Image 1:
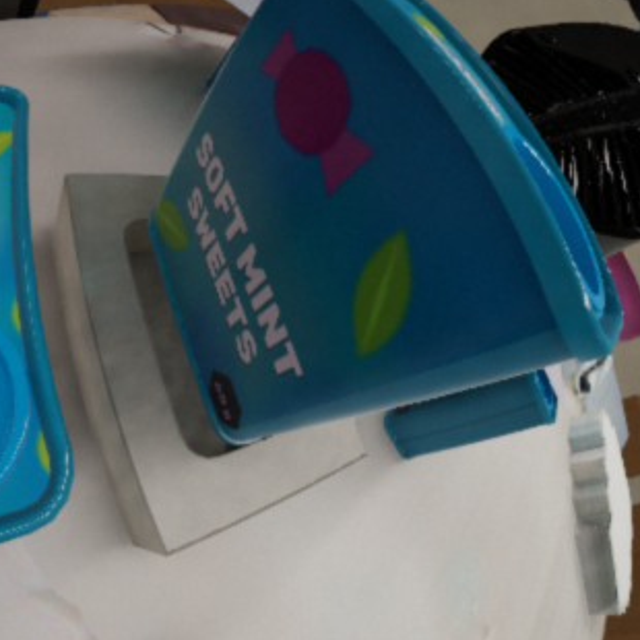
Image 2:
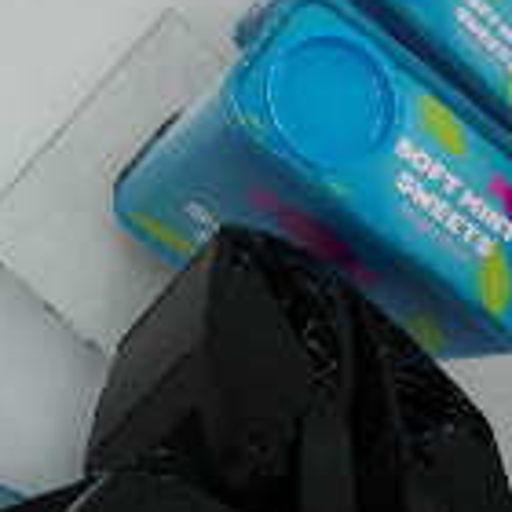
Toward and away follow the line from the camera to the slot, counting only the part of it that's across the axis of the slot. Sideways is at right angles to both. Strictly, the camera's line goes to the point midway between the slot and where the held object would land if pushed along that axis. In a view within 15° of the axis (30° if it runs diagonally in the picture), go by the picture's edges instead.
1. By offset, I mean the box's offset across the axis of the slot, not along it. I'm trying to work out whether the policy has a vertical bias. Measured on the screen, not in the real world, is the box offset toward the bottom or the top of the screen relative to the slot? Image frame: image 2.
Bottom
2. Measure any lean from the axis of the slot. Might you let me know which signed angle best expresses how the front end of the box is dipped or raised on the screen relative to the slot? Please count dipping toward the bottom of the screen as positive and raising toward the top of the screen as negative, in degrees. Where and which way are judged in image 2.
+7°
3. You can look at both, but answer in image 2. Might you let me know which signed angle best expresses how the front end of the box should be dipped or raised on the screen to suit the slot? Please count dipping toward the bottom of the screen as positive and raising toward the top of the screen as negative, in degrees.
-7°
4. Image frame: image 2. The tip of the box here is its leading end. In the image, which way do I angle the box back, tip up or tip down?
Tip up
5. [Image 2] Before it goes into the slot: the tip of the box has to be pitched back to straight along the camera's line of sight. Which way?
Away from the lens
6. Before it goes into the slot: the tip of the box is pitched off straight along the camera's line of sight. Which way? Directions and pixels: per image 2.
Toward the lens
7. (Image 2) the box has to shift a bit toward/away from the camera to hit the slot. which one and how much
away, 3.9 mm
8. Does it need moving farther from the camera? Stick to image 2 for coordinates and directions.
Yes.
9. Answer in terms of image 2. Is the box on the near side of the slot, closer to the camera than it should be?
Yes
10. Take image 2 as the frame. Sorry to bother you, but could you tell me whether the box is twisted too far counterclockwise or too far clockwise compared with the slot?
Counterclockwise
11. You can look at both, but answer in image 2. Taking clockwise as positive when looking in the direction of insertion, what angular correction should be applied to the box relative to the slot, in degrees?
2°
